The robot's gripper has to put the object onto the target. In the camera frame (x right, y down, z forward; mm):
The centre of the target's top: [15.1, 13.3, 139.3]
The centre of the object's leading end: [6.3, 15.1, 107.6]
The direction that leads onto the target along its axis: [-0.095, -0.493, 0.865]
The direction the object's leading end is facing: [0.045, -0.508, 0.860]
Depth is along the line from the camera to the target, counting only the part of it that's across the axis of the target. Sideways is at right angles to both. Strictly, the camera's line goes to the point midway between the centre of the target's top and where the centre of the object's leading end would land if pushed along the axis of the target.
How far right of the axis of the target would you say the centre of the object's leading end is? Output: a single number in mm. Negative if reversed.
-7.3

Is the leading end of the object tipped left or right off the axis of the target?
Right

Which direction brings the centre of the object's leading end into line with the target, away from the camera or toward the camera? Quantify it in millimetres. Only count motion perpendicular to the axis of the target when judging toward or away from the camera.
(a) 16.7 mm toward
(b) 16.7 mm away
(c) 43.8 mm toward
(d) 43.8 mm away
b
